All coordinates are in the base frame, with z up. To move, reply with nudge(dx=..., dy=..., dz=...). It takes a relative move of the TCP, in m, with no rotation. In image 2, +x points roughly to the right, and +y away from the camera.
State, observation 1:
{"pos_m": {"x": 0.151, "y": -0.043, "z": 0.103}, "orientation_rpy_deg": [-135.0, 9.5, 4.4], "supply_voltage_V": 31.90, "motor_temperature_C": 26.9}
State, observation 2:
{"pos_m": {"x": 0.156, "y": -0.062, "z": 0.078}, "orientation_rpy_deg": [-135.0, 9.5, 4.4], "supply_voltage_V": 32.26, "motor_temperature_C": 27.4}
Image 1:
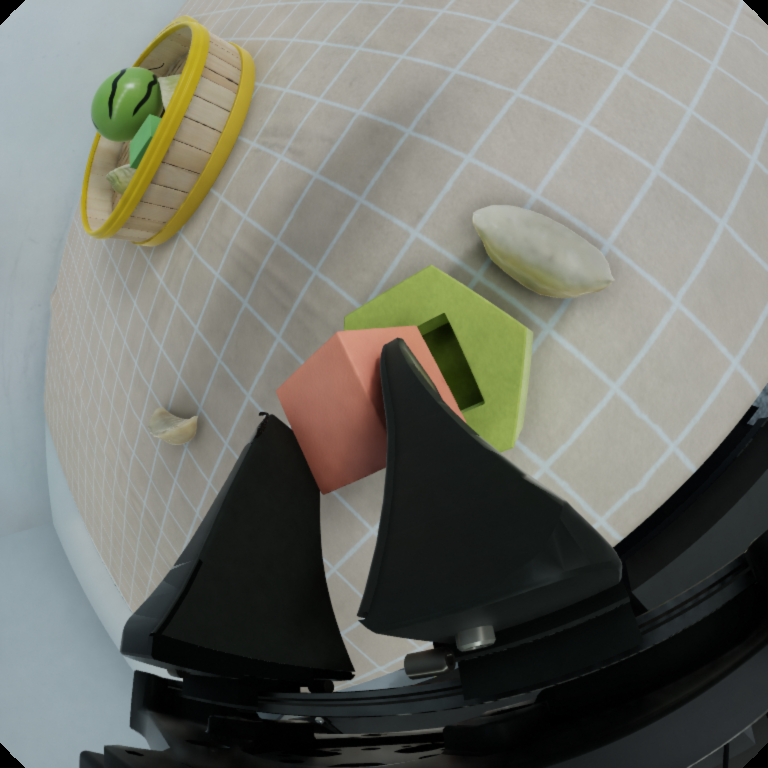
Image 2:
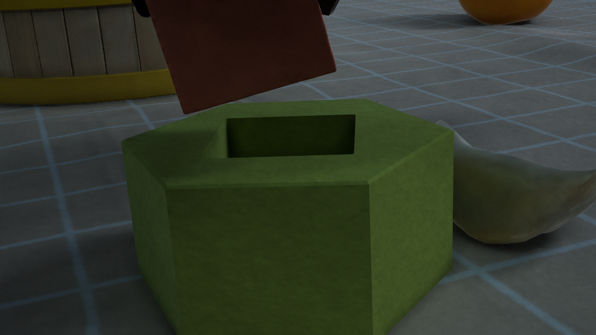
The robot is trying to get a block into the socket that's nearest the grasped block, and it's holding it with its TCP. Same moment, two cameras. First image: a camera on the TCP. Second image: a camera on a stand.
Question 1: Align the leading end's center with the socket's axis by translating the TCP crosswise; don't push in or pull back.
nudge(dx=0.003, dy=0.004, dz=0.000)
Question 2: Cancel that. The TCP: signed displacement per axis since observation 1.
{"x": 0.005, "y": -0.019, "z": -0.025}
